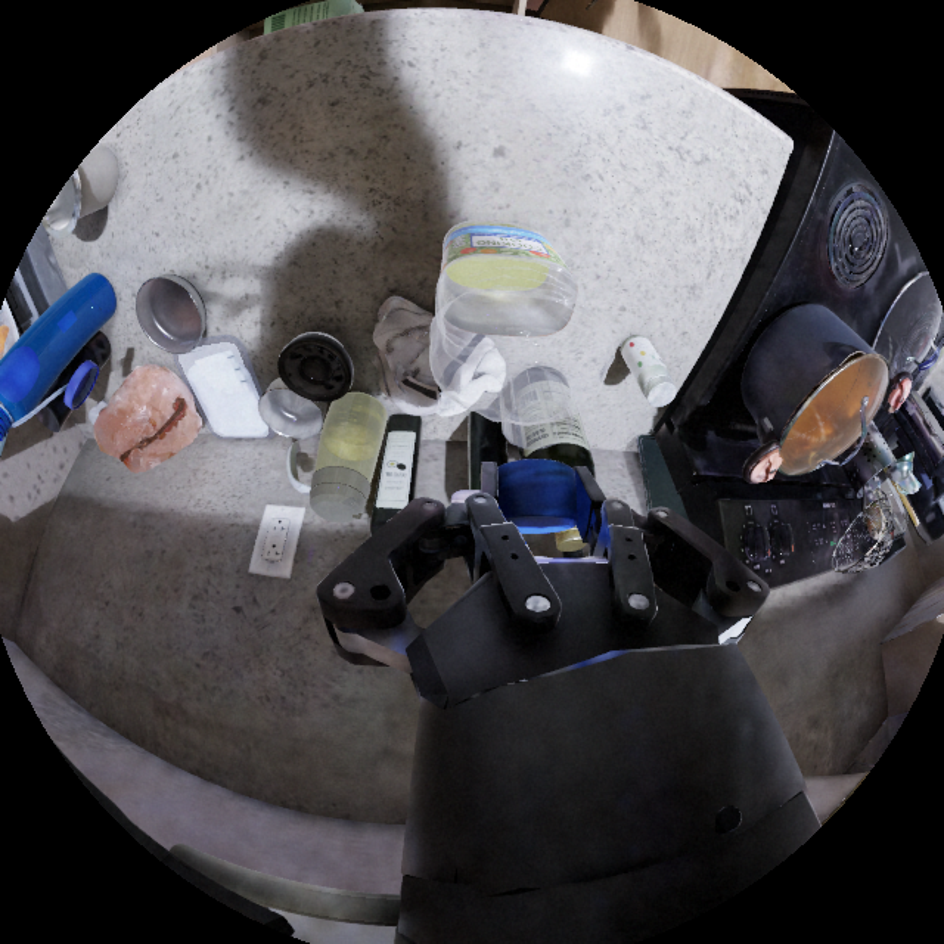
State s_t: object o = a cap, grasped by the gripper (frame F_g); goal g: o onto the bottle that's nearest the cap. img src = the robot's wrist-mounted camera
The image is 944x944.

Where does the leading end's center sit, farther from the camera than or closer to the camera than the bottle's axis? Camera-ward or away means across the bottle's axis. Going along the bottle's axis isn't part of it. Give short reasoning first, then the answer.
Leading end at [533, 474], bottle at [538, 426]
Gap along the axis ≈ 17.1 mm
Pushed straight on, it lands at [529, 447]
Its miss has a component of 19.8 px farther from the camera
Scale that way ≈ 1.27 px/mm
Offset = 19.8 / 1.27 = 15.6 mm
=> farther
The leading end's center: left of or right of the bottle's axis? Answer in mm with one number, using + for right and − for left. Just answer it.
-6.6
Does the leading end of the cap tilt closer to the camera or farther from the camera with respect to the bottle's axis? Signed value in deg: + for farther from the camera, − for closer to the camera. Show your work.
If it were straight, the cap would be seen about 56° from end-on
It's seen about 69° from end-on
Its rear end leans 69 - 56 = 13° farther from the camera, so its leading end points closer to the camera
=> -13
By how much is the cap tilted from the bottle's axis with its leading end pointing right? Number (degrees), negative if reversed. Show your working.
Leading end at [533, 474]
20 mm back along its center line: [533, 513]
If it were straight, that would be at [538, 509]
The difference has a component of 5.2 px left
At about 2.1 px/mm, that's 5.2 / 2.1 = 2.5 mm
Its rear end leans asin(2.5 / 20) = 7° that way, so its leading end points right
=> 7
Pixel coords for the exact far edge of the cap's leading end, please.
[537, 487]
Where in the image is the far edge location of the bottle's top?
[542, 449]
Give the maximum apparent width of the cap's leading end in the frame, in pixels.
83
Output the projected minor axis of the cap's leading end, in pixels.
30
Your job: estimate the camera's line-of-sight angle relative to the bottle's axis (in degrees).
48
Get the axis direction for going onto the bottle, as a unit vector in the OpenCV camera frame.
[-0.02, -0.81, 0.58]
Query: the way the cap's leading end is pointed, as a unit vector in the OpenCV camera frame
[0.05, -0.93, 0.35]
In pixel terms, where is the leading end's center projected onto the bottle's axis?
[543, 453]
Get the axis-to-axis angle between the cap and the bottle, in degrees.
15
